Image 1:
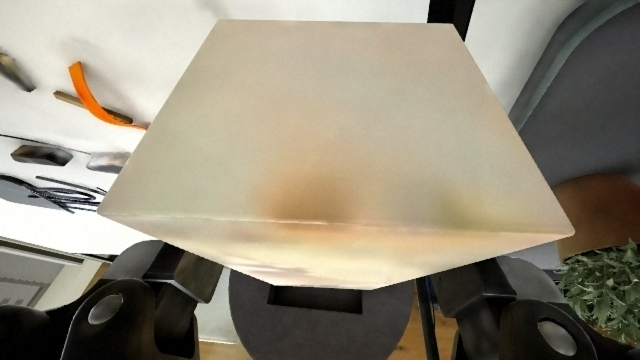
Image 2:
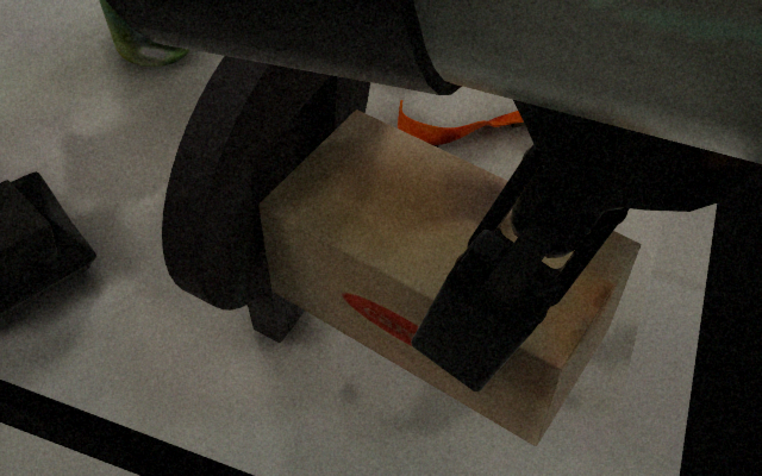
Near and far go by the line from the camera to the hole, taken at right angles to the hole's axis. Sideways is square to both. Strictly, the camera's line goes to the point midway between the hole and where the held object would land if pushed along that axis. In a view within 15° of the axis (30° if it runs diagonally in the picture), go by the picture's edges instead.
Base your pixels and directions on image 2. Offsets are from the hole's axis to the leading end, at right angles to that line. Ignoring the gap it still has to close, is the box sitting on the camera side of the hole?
No
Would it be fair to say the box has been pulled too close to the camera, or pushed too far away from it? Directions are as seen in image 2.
pushed
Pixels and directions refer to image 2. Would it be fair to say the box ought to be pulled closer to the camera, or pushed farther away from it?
pulled
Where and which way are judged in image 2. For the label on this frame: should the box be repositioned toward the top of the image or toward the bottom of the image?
Top
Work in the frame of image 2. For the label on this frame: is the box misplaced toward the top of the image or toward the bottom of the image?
Bottom
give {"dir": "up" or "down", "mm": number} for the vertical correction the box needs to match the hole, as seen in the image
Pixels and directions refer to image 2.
{"dir": "up", "mm": 11.6}
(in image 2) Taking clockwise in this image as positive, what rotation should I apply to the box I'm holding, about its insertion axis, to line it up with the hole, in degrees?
+3°
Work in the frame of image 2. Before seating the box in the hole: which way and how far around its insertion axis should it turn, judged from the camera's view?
clockwise 3°
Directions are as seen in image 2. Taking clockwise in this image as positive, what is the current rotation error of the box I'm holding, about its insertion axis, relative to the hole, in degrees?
-3°
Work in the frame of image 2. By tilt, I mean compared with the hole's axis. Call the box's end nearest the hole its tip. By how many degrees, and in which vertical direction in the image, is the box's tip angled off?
3° up
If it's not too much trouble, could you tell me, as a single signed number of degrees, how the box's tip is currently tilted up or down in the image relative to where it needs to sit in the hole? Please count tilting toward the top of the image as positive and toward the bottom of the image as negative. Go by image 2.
+3°
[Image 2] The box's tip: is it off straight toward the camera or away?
Away, by 7°.
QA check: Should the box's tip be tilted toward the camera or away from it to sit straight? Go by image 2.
The tip should be tilted 7° toward the camera.
